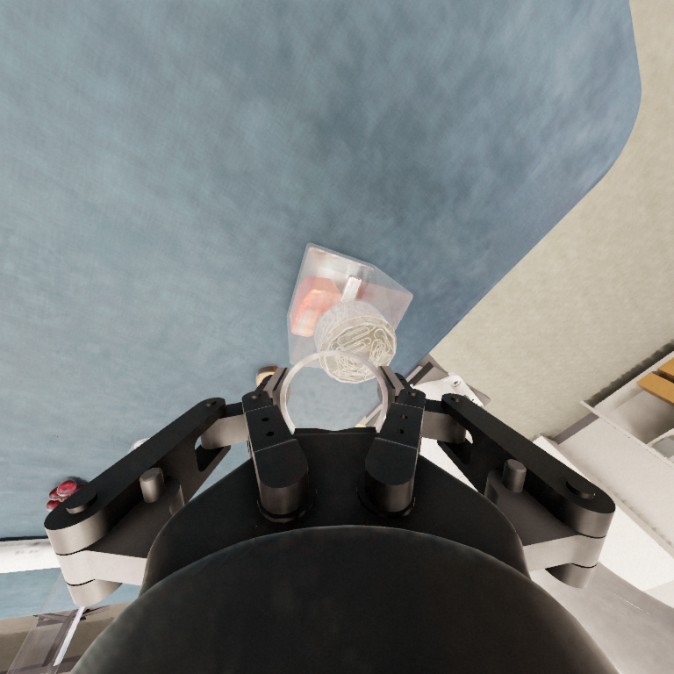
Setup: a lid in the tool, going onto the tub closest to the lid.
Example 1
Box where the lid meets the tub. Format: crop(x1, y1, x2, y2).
crop(170, 240, 440, 510)
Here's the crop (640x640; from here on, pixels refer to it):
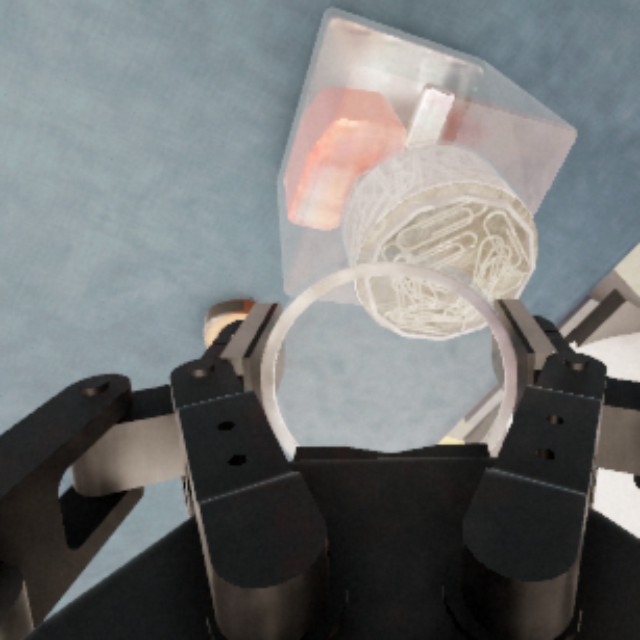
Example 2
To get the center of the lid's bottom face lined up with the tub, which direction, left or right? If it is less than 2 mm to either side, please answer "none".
Right
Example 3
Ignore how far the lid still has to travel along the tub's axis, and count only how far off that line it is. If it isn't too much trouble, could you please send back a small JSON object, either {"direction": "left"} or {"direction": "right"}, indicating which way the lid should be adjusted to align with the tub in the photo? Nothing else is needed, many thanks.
{"direction": "right"}
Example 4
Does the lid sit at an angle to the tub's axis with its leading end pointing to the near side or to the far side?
Far side
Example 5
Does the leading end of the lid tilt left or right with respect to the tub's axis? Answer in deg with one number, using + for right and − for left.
4.0
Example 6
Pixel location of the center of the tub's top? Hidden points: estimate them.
[452, 274]
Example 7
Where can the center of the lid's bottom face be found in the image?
[389, 363]
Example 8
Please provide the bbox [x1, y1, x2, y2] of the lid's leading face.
[271, 250, 506, 465]
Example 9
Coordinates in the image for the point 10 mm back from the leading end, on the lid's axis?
[389, 382]
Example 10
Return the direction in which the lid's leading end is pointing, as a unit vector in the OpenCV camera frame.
[-0.02, -0.22, 0.98]
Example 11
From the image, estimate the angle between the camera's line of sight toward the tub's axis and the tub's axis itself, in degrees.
42.1
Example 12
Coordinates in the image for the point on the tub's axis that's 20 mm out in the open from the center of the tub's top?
[475, 318]
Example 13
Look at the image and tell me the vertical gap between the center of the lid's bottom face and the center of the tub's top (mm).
27
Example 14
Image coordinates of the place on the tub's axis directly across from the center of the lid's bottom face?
[483, 335]
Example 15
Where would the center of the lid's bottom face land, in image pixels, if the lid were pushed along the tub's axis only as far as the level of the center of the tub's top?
[370, 297]
